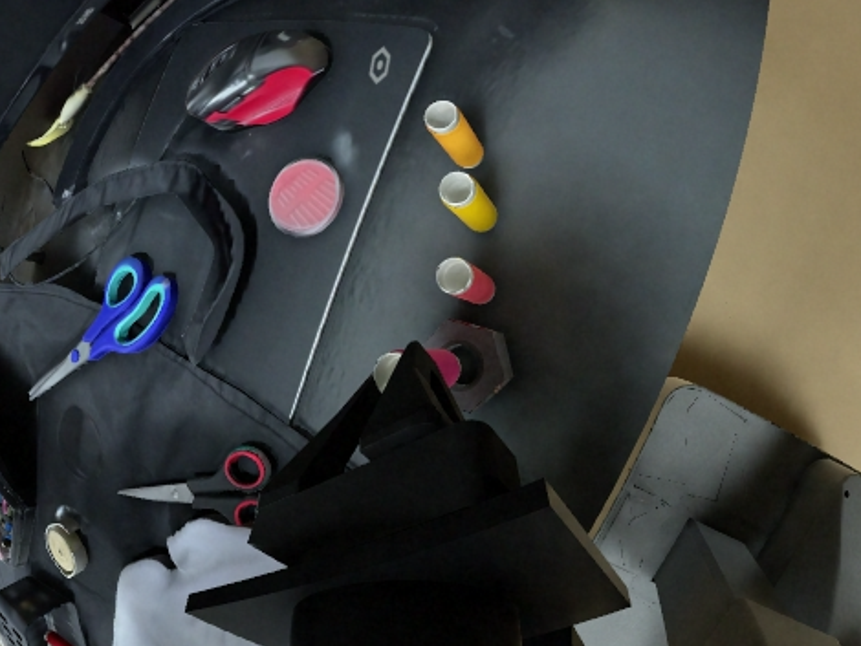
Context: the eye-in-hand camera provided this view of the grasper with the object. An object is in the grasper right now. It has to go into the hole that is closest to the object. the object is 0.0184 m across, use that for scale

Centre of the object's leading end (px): [443, 368]
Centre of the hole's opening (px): [458, 365]
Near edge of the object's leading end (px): [461, 366]
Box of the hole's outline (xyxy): [438, 344, 479, 386]
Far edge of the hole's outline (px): [438, 368]
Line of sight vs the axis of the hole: 15°
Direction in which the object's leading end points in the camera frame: [0.42, -0.07, 0.90]
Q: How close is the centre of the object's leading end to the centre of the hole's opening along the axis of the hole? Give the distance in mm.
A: Unclear from nearly end-on: about 5 to 31 mm. A look from the side would settle it.
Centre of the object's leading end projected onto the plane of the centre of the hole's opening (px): [455, 366]
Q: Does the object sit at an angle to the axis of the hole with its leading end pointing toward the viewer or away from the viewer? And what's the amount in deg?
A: Unclear from this view: probably between 14° toward and 31° away. A closer look or another angle would help.
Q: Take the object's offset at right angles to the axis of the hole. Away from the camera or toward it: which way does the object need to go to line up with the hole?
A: toward
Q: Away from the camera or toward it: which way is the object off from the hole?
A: away
